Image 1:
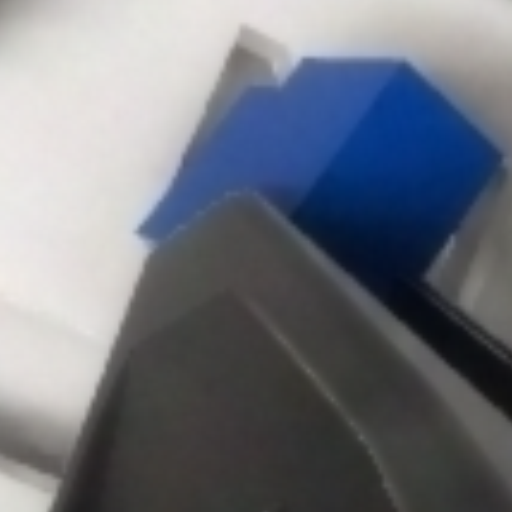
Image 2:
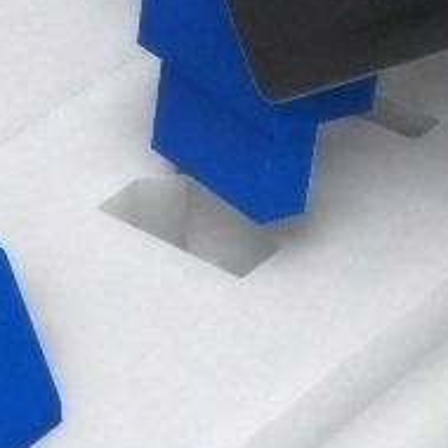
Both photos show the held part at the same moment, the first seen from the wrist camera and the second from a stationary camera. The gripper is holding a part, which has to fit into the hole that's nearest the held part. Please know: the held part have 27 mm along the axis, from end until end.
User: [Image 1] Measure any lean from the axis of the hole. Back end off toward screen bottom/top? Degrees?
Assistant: Toward screen bottom, 5°
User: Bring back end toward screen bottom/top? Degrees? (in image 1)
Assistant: Toward screen top, 5°
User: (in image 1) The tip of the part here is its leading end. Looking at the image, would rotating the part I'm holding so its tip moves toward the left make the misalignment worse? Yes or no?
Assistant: Yes
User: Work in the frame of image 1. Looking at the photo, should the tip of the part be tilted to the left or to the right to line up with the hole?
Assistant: To the right.
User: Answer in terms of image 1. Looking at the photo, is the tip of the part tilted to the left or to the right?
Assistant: To the left.
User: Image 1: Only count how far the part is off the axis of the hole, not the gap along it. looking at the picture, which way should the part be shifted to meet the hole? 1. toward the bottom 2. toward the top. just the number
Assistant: 2
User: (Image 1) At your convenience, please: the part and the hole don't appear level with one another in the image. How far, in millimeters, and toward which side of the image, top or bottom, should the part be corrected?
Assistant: Toward the top, 5.2 mm
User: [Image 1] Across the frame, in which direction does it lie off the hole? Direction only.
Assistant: left
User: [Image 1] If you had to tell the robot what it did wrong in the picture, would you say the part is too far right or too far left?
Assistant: I'd say it's too far left.
